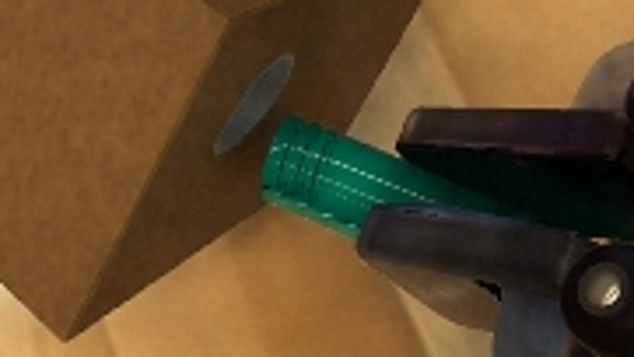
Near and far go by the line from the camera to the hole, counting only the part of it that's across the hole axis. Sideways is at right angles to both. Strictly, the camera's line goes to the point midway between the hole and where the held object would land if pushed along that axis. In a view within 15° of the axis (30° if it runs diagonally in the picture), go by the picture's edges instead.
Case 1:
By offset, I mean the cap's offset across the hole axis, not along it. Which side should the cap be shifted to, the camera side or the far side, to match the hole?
The camera side, 8.6 mm.

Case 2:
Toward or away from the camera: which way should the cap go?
Toward the camera

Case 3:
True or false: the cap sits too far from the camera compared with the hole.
True

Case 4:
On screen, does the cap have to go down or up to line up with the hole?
Up

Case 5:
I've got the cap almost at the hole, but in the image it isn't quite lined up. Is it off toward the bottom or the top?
bottom

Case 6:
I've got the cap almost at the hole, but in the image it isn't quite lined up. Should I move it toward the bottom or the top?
top

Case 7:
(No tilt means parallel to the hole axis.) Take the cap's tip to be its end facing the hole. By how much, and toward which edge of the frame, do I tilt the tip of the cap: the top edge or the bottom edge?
16° toward the top edge
